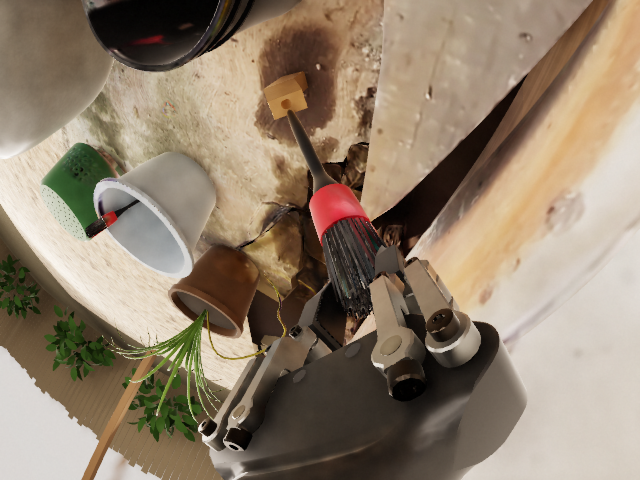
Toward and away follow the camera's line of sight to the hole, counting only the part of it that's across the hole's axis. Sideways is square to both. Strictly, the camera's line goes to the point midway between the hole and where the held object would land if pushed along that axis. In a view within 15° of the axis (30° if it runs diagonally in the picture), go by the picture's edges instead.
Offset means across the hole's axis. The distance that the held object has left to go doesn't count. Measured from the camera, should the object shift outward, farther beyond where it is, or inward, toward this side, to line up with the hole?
Inward

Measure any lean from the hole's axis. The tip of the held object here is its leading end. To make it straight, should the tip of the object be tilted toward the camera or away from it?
The tip should be tilted 4° away from the camera.

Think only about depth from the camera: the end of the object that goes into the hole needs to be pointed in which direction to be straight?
Away from the camera

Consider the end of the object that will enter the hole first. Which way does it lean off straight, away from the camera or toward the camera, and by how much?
Toward the camera, 4°
